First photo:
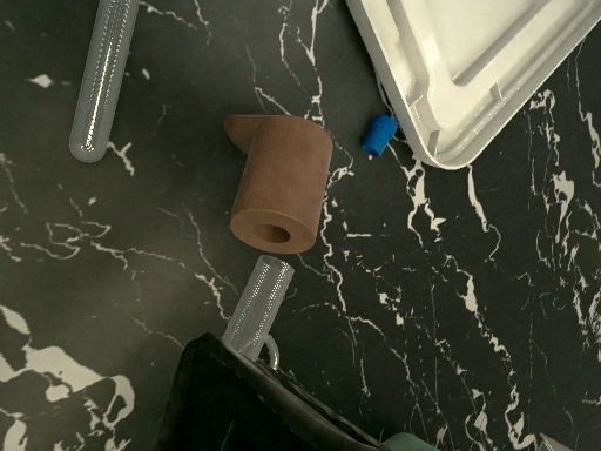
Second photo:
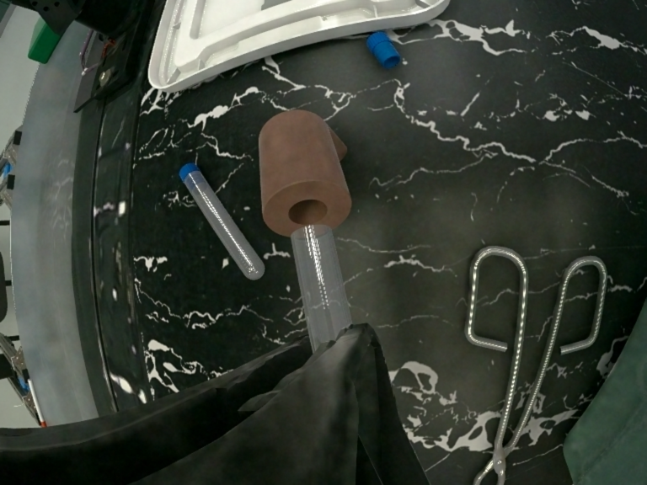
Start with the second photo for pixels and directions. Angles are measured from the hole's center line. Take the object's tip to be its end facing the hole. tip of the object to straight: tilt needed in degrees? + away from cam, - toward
+12.6°
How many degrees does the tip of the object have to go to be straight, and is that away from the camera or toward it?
12.6°, away from the camera
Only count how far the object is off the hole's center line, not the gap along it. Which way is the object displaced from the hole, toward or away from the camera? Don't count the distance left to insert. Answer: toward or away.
toward
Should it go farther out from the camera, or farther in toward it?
Farther out from the camera, 4 mm.
